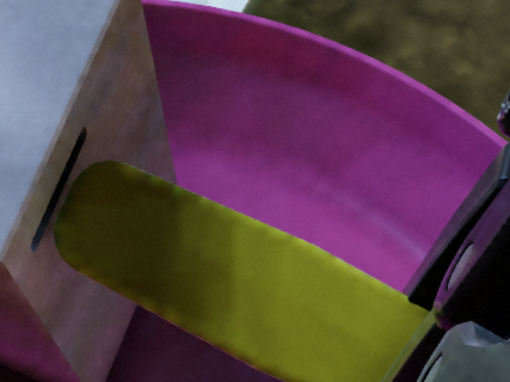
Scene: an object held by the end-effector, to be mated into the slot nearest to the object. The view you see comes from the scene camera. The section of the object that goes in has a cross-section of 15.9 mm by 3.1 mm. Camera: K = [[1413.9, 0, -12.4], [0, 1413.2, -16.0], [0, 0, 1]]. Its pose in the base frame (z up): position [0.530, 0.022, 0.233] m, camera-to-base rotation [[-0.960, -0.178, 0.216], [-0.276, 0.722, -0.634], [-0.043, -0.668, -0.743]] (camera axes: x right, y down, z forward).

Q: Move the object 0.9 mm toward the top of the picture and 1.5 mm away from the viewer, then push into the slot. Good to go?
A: Not yet. That move goes the wrong way. Tilt the object's tail end 5 degrees toward the top of the picture and 5 degrees toward the viewer, pivoting on its leading end. Turn it 8 degrees clockwise, as seen from its tail end. Move the object 0.9 mm toward the top of the picture and 1.5 mm toward the viewer. Then push it straight in.

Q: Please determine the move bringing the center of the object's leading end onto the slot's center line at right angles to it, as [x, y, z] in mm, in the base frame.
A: [0.0, 0.0, 1.7]
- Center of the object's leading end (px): (65, 198)
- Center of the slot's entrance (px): (59, 188)
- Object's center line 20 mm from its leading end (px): (214, 273)
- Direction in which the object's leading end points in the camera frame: [-0.88, -0.40, 0.26]
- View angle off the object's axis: 81 degrees

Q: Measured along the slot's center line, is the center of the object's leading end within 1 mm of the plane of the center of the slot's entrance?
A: Yes
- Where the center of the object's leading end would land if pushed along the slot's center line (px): (59, 196)
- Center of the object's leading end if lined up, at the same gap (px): (65, 190)
